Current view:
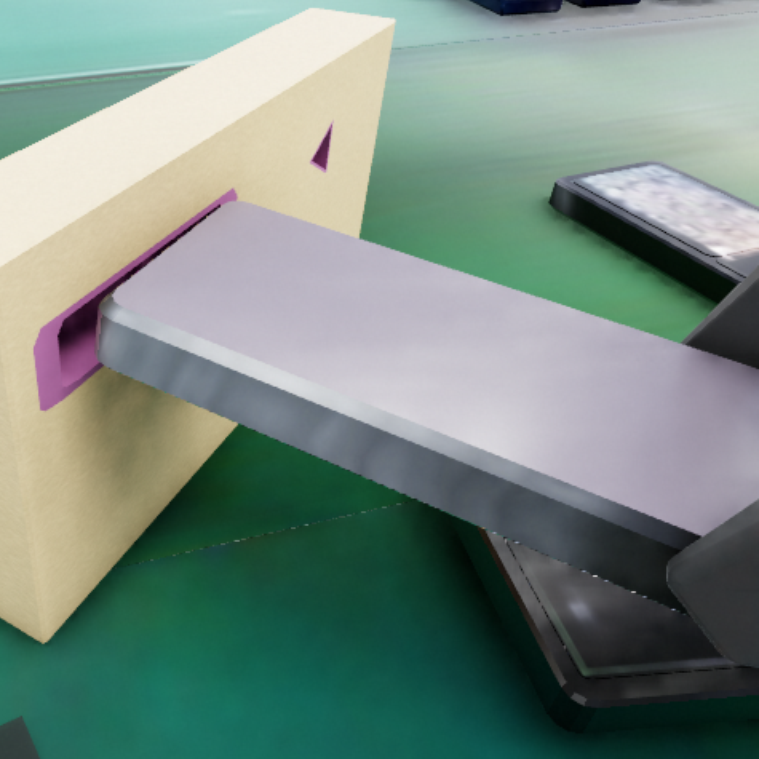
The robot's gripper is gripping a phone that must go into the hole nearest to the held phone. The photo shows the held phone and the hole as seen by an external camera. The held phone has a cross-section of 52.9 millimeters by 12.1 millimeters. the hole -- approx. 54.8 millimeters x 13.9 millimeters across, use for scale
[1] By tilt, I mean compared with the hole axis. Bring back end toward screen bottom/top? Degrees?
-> Toward screen top, 2.2°

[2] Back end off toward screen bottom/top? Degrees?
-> Toward screen bottom, 2.2°

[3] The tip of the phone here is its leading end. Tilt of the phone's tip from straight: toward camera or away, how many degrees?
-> Toward, 7.1°

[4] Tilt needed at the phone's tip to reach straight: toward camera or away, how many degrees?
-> Away, 7.1°

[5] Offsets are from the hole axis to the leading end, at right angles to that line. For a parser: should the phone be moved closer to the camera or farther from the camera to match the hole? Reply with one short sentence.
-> It should be moved farther from the camera.

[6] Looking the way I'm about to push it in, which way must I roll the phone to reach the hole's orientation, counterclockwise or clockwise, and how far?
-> Counterclockwise, 4.1°.

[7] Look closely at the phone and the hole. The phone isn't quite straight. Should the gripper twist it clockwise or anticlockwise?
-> anticlockwise

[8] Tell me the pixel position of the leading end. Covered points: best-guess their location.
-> (164, 267)

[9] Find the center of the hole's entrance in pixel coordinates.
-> (150, 288)

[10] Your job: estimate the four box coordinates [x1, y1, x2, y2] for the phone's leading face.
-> [87, 194, 226, 357]

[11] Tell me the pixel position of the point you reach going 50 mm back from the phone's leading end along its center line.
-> (437, 368)

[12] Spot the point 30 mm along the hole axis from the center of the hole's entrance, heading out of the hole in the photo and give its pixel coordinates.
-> (296, 337)

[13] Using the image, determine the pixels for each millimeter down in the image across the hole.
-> 5.3

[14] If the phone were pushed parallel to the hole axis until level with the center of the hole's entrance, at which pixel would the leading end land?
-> (147, 262)

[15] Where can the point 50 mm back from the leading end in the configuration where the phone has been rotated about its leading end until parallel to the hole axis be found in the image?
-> (438, 355)
